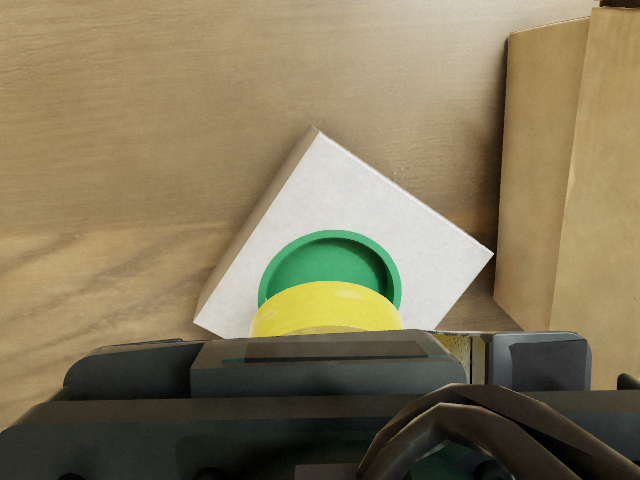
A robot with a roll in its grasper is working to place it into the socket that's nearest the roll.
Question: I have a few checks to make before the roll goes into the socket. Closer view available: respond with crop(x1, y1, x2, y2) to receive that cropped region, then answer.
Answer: crop(110, 140, 450, 480)
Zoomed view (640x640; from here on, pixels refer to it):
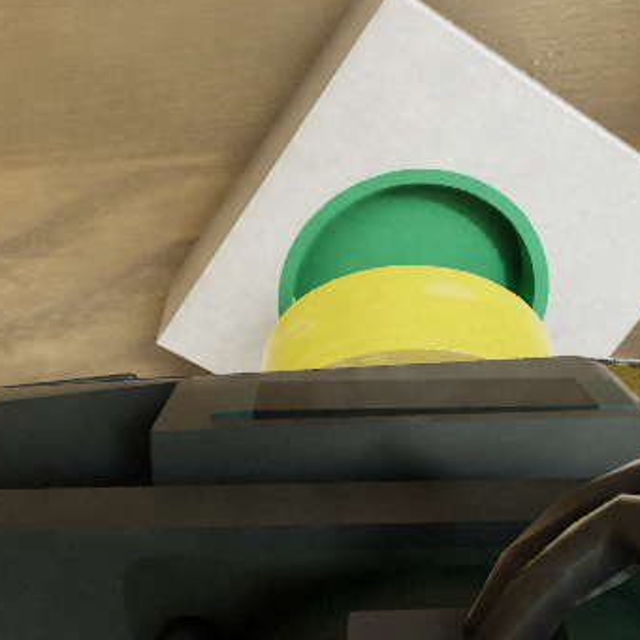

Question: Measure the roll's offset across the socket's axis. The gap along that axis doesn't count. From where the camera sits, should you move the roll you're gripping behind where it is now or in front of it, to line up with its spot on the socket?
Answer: Behind

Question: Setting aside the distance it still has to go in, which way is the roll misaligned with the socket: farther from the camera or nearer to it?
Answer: Nearer

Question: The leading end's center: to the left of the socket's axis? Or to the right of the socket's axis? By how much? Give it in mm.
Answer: 6 mm left

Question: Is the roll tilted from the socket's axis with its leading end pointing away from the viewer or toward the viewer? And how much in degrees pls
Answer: 18.2 deg toward

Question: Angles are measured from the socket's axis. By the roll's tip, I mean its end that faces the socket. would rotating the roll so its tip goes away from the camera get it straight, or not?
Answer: yes

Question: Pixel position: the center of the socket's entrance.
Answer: [416, 297]

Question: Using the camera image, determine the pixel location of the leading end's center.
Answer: [408, 366]

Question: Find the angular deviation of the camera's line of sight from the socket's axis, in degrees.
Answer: 27.2

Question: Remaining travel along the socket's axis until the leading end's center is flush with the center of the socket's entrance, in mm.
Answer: 35 mm

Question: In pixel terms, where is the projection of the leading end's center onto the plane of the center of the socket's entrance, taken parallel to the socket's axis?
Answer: [387, 289]
